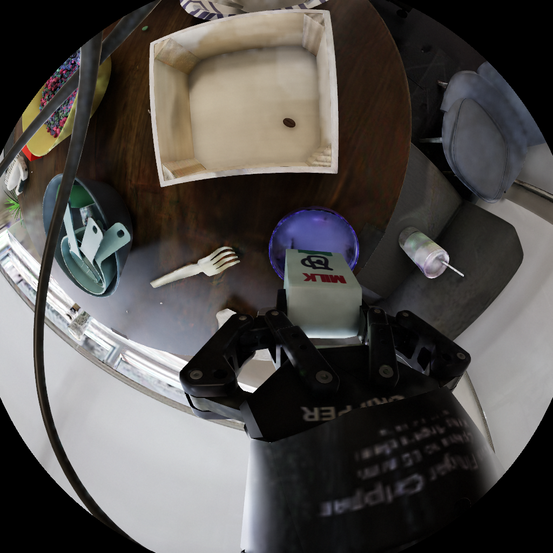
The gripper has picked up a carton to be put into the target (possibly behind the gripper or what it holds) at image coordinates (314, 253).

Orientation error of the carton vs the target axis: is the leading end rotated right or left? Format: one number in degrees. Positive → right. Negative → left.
-3.7
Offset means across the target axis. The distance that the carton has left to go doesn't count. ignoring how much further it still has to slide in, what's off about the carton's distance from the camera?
it's too far
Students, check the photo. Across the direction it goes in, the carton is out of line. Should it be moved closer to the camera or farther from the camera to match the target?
Closer
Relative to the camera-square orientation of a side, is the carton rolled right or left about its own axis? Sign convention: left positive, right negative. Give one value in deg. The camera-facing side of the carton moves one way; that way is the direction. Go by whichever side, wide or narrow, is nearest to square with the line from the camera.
-18.8
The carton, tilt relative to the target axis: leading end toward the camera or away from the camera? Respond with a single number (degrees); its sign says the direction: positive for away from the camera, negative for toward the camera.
1.4
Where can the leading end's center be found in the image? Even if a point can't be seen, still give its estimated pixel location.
(311, 274)
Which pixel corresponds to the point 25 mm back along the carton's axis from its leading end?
(314, 290)
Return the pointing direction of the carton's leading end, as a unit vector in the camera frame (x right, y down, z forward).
[0.03, -0.54, 0.84]
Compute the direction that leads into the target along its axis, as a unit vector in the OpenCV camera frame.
[0.09, -0.56, 0.82]
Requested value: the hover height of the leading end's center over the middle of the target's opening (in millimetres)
25.7
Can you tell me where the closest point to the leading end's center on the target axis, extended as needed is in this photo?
(316, 267)
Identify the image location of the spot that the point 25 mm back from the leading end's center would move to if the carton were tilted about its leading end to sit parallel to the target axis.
(312, 290)
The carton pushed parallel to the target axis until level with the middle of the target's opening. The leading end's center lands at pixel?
(309, 260)
